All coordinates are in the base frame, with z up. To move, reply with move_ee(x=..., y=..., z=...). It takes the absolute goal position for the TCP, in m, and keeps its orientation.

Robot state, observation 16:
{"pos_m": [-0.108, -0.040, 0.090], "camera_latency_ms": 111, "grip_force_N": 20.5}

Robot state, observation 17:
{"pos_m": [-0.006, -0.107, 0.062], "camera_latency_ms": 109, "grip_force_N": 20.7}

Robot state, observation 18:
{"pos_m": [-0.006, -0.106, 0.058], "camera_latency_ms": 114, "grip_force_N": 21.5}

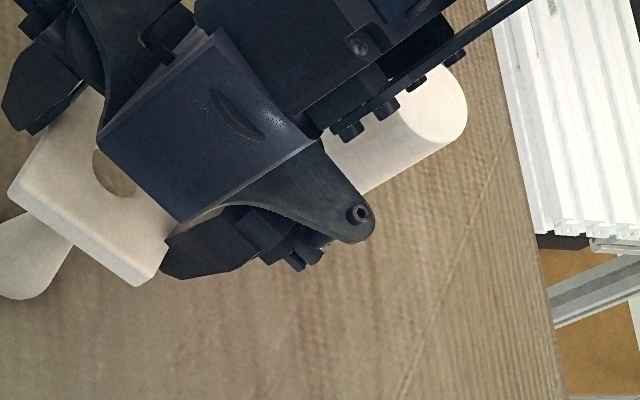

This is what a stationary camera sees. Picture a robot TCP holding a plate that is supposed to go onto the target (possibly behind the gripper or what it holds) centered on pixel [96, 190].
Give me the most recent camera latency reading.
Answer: 114 ms
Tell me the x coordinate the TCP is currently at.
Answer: -0.006
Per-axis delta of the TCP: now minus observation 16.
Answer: [0.102, -0.066, -0.032]
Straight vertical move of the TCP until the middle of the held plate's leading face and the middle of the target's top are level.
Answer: move_ee(x=-0.006, y=-0.106, z=0.057)
